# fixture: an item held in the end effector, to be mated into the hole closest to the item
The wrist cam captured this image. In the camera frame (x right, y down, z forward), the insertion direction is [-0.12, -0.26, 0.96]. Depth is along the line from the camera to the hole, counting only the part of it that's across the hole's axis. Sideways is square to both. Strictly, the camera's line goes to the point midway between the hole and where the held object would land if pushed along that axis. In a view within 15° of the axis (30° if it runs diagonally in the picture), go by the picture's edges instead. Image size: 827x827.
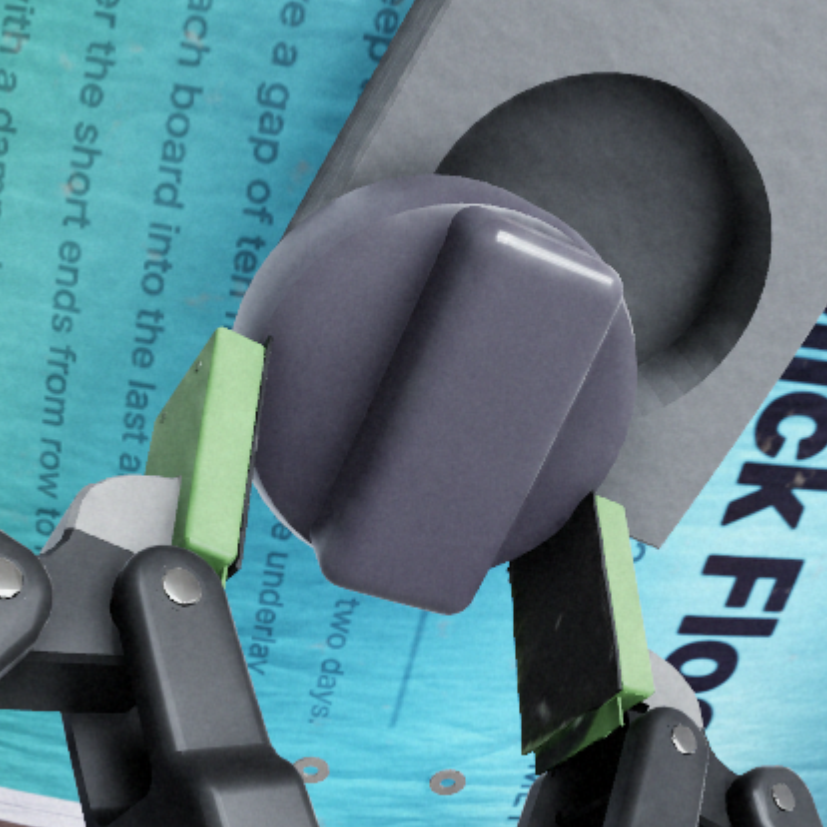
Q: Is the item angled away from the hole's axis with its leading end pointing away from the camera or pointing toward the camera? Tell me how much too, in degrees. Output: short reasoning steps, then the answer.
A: If it were straight, the item would be seen about 26° from end-on
It's seen about 24° from end-on
Its back end leans 26 - 24 = 2° toward the camera, so its leading end points away from the camera
Final answer: away, 2°
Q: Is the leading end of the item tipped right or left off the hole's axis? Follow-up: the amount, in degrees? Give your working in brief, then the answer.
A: Leading end at (422, 366)
30 mm back along its center line: (478, 440)
If it were straight, that would be at (446, 461)
The difference has a component of 38.0 px right
At about 7.49 px/mm, that's 38.0 / 7.49 = 5.1 mm
Its back end leans asin(5.1 / 30) = 10° that way, so its leading end points left
Final answer: left, 10°
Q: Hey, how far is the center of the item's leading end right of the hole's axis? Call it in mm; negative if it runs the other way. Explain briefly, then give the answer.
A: Leading end at (422, 366), hole at (597, 261)
Gap along the axis ≈ 7.4 mm
Pushed straight in, it lands at (418, 348)
Its miss has a component of 199.8 px left
Scale that way ≈ 6.08 px/mm
Offset = 199.8 / 6.08 = 32.9 mm
Final answer: -32.9
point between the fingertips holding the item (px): (402, 445)
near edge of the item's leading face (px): (333, 198)
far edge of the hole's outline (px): (661, 408)
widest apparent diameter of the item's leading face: 386 px
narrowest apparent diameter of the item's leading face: 352 px
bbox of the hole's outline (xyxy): [407, 72, 771, 430]
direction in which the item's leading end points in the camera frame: [-0.26, -0.16, 0.95]
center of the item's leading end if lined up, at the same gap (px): (609, 276)
